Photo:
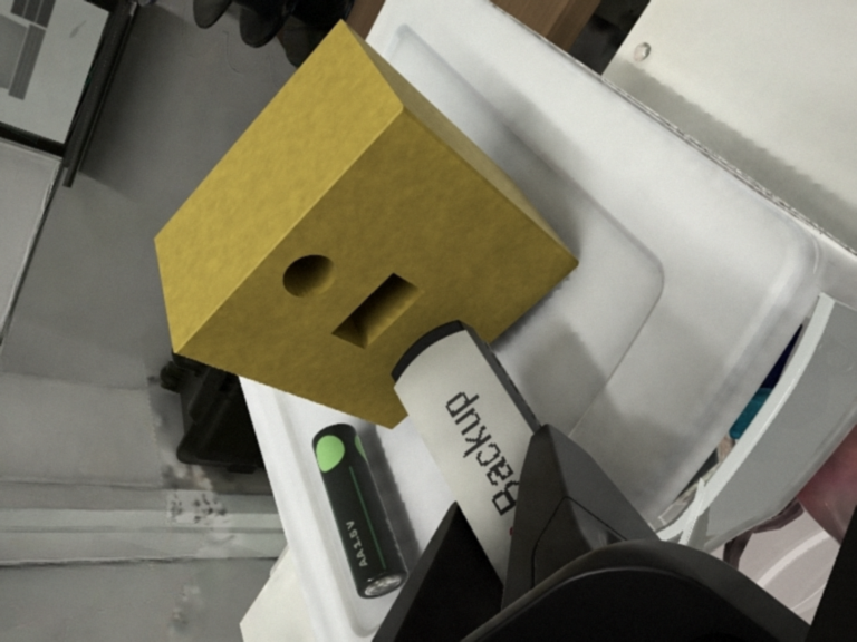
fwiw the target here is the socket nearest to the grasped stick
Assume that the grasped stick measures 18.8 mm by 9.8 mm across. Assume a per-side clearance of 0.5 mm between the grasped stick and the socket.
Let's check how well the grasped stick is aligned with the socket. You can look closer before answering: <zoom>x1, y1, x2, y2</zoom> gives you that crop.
<zoom>280, 220, 610, 550</zoom>
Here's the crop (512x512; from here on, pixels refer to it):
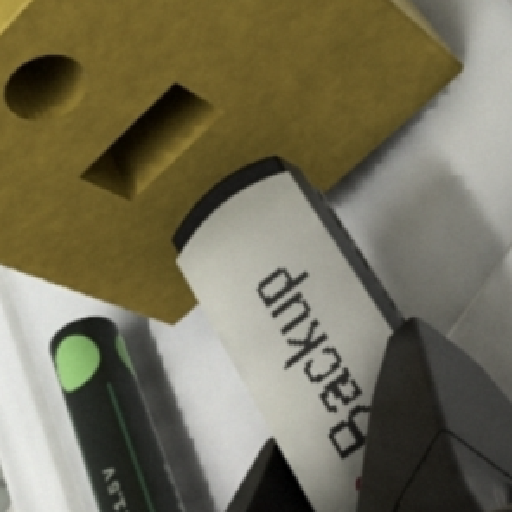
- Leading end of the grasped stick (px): (228, 190)
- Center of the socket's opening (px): (152, 144)
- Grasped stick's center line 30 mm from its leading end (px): (346, 383)
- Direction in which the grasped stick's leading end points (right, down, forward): [-0.47, -0.75, 0.47]
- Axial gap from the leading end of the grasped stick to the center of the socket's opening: 13.7 mm
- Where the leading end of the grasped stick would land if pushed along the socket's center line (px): (193, 123)
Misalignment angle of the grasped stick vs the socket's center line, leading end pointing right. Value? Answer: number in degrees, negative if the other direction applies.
-4.0
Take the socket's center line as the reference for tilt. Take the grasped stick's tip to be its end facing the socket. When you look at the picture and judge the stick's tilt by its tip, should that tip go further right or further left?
The tip should go further right.
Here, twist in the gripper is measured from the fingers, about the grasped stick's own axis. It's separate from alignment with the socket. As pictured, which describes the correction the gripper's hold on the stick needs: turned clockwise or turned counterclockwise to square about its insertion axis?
It needs to be turned counterclockwise.
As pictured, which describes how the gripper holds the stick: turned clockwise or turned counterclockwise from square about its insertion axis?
It's held turned clockwise from square.
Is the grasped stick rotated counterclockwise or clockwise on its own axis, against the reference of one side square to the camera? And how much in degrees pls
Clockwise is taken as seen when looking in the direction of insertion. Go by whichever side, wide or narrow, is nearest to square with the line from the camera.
Counterclockwise, 16.6°
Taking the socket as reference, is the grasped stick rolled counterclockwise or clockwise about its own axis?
Clockwise
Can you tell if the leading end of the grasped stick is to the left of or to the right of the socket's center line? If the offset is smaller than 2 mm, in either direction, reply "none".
Right
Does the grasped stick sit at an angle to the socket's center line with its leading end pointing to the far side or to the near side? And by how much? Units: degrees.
Near side, 11.7°
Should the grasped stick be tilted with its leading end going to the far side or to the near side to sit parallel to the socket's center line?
Far side
